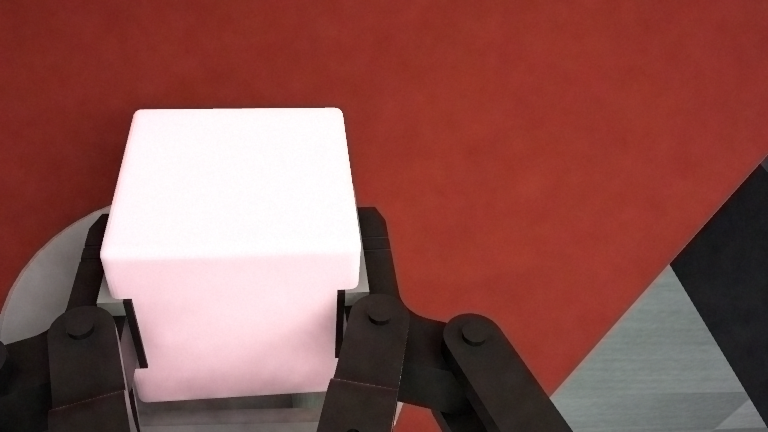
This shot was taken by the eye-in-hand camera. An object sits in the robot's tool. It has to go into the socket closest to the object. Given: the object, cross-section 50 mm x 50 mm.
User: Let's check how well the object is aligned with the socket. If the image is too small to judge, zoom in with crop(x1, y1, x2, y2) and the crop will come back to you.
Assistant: crop(70, 22, 480, 432)
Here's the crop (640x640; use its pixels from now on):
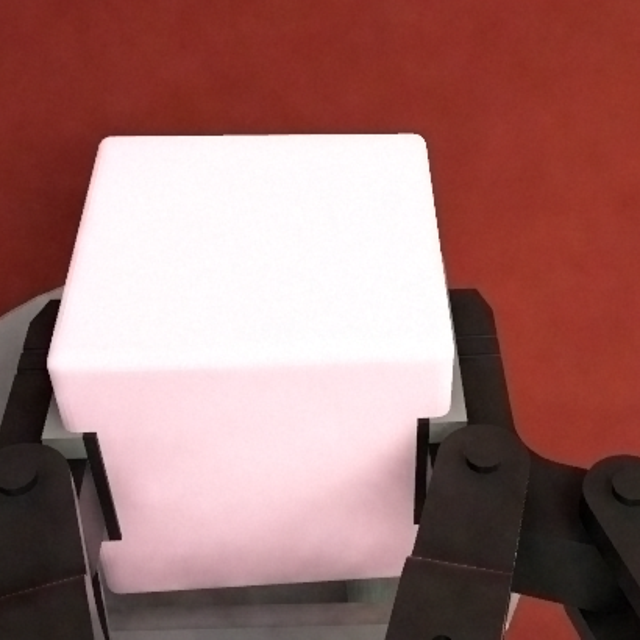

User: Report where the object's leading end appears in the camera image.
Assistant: [280, 463]

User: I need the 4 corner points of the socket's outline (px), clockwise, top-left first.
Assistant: [88, 358], [361, 372], [394, 602], [68, 608]

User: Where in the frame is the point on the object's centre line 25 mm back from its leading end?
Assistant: [271, 357]

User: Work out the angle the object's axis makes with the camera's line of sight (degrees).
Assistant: 40.4 deg

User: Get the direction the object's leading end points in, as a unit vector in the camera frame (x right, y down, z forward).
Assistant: [-0.07, 0.75, 0.66]

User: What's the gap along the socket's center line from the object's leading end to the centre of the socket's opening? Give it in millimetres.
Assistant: 9.7 mm

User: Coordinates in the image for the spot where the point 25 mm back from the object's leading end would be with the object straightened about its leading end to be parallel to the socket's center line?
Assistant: [306, 364]

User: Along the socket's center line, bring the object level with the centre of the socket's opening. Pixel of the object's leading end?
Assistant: [271, 496]

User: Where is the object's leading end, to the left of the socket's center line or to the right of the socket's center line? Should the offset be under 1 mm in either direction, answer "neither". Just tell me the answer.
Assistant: right

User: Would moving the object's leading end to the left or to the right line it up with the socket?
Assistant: left

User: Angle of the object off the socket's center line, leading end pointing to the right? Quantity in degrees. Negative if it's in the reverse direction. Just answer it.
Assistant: 12.5

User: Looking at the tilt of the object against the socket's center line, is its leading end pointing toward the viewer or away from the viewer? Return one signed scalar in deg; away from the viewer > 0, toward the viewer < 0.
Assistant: -1.1

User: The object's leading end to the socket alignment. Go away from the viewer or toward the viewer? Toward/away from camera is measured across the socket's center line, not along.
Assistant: away

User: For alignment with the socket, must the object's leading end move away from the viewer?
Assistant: yes

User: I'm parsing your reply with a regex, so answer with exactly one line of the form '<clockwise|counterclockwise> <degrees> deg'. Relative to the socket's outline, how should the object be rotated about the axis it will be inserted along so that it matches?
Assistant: counterclockwise 4.5 deg

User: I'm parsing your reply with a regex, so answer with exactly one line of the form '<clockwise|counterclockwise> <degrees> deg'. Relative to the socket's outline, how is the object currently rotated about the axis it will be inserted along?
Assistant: clockwise 4.5 deg
